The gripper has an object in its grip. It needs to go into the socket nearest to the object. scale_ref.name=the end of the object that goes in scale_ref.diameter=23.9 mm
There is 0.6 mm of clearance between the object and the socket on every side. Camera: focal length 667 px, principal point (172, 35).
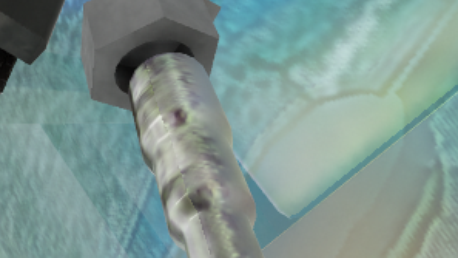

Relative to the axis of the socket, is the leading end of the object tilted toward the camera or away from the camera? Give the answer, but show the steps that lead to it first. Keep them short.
If it were straight, the object would be seen about 51° from end-on
It's seen about 33° from end-on
Its back end leans 51 - 33 = 18° toward the camera, so its leading end points away from the camera
So: Away
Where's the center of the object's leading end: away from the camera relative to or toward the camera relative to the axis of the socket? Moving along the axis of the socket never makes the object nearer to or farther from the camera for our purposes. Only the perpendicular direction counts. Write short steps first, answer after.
Leading end at (168, 87), socket at (155, 69)
Gap along the axis ≈ 9.9 mm
Pushed straight in, it lands at (160, 63)
Its miss has a component of 4.3 px toward the camera
Scale that way ≈ 2.17 px/mm
Offset = 4.3 / 2.17 = 2.0 mm
So: Toward
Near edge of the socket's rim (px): (145, 42)
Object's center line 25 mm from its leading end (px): (184, 137)
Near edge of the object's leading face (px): (157, 53)
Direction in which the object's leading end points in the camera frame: [-0.17, -0.45, 0.88]
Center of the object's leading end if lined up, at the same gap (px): (163, 93)
